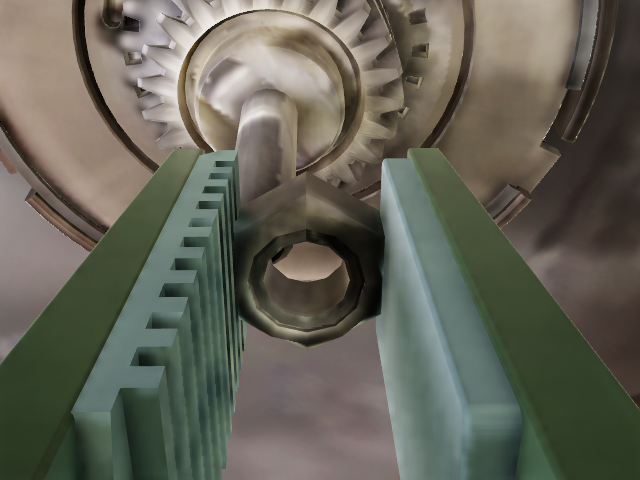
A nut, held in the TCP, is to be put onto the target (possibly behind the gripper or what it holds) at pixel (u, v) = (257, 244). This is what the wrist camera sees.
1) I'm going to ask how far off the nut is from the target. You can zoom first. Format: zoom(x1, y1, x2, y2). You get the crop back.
zoom(180, 80, 510, 410)
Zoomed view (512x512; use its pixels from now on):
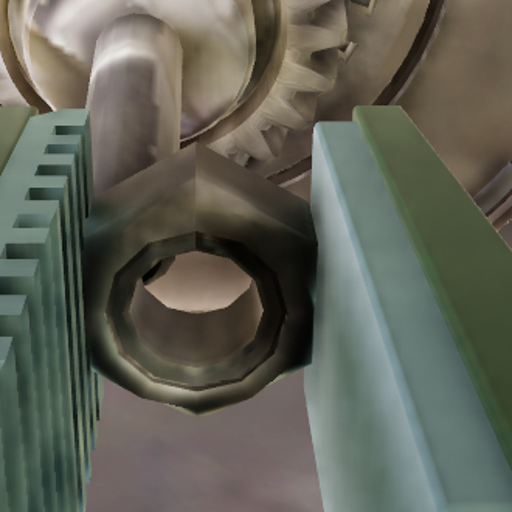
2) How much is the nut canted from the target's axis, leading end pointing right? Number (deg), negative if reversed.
+1
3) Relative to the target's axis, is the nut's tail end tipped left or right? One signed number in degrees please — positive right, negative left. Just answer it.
-1
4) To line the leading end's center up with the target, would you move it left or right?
Left
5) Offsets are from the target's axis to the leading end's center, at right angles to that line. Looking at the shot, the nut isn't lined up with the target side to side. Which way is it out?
Right
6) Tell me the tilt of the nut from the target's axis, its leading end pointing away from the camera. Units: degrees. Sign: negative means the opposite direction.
+12
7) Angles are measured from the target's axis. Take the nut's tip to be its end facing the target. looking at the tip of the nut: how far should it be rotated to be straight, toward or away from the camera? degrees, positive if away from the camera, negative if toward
-12°
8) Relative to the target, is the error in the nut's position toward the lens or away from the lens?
Toward the lens
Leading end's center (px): (196, 260)
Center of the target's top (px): (119, 255)
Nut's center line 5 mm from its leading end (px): (196, 291)
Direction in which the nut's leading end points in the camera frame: [-0.01, -0.44, 0.90]
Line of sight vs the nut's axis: 27°
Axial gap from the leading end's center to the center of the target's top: 3.0 mm
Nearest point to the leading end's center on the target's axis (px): (117, 279)
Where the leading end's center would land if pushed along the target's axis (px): (197, 237)
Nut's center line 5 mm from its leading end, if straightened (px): (196, 303)
